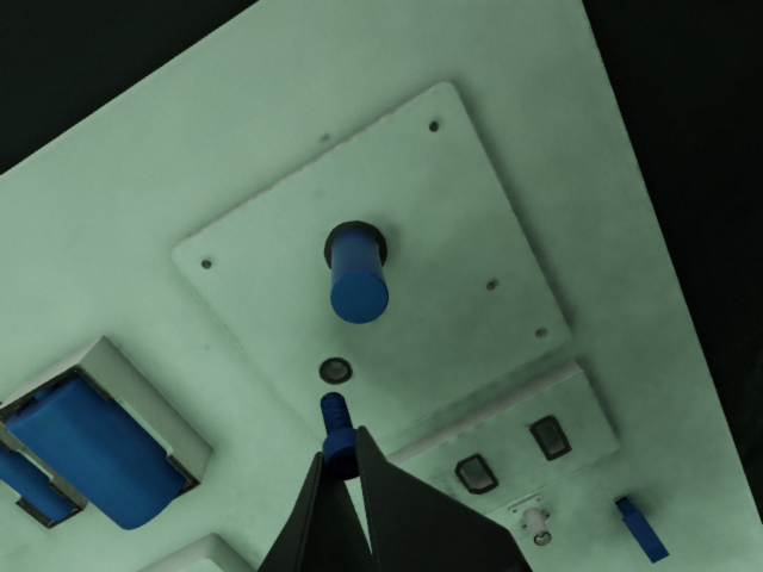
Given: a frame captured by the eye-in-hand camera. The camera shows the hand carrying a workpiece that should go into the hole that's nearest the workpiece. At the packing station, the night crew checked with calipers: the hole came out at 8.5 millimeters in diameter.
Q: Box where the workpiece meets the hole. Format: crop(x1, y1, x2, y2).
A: crop(230, 280, 430, 480)
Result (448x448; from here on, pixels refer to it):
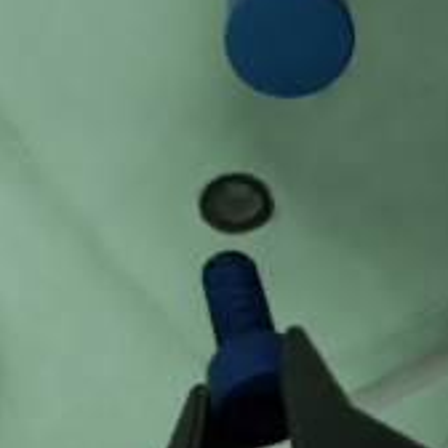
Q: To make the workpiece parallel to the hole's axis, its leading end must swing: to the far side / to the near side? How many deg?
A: Far side, 1.8°
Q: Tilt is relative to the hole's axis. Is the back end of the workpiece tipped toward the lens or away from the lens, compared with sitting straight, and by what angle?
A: Away from the lens, 1.8°
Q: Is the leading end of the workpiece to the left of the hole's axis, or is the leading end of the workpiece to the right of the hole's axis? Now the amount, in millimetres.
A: Left, 1.1 mm
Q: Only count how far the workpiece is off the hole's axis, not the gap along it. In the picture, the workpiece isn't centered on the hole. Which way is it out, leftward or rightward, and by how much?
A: Leftward, 1.1 mm
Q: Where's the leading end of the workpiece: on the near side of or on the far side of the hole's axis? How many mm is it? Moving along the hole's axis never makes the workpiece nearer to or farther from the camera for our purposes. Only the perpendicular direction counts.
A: Near side, 7.0 mm
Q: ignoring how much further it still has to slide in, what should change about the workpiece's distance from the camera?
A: make it farther
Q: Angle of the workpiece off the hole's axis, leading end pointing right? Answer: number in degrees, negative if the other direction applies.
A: -9.6
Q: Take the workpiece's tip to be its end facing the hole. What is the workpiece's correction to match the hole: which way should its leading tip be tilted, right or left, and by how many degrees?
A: Right, 9.6 degrees
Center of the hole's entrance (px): [236, 204]
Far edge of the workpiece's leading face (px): [228, 294]
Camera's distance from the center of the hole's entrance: 19.4 cm
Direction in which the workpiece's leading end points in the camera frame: [-0.25, -0.41, 0.88]
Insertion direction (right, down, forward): [-0.09, -0.39, 0.92]
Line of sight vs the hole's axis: 32.6°
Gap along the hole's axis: 29.2 mm
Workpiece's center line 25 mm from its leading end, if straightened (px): [227, 392]
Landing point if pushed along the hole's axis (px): [230, 169]
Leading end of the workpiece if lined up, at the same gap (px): [236, 311]
